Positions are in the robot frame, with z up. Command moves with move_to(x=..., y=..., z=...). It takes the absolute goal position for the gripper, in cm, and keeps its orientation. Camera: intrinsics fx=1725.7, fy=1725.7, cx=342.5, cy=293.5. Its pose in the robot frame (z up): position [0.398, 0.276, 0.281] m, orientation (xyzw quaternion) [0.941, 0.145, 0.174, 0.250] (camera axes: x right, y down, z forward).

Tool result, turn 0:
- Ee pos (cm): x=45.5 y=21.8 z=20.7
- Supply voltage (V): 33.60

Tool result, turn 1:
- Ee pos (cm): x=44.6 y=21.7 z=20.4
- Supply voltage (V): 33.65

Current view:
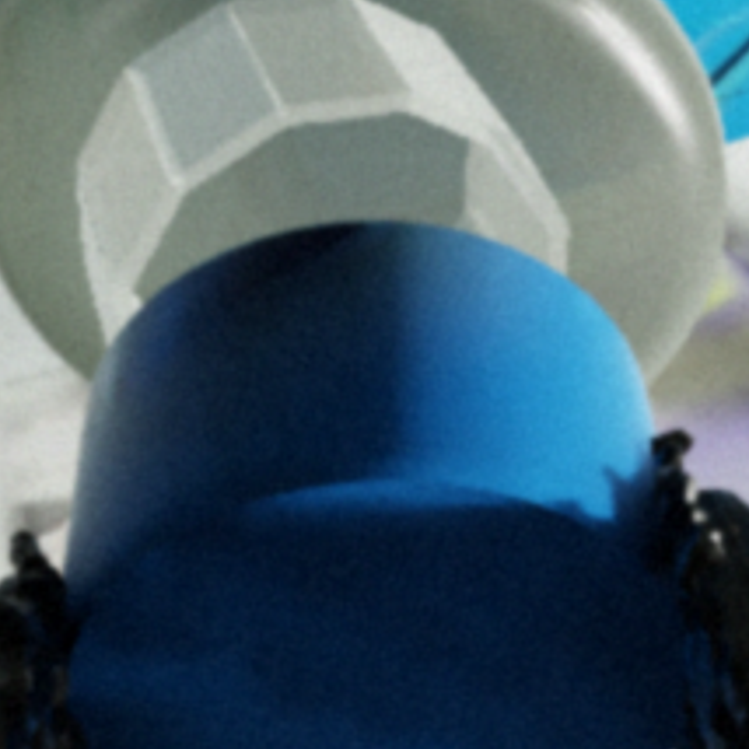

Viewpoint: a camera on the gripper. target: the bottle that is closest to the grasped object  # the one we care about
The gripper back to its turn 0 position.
move_to(x=45.5, y=21.8, z=20.7)
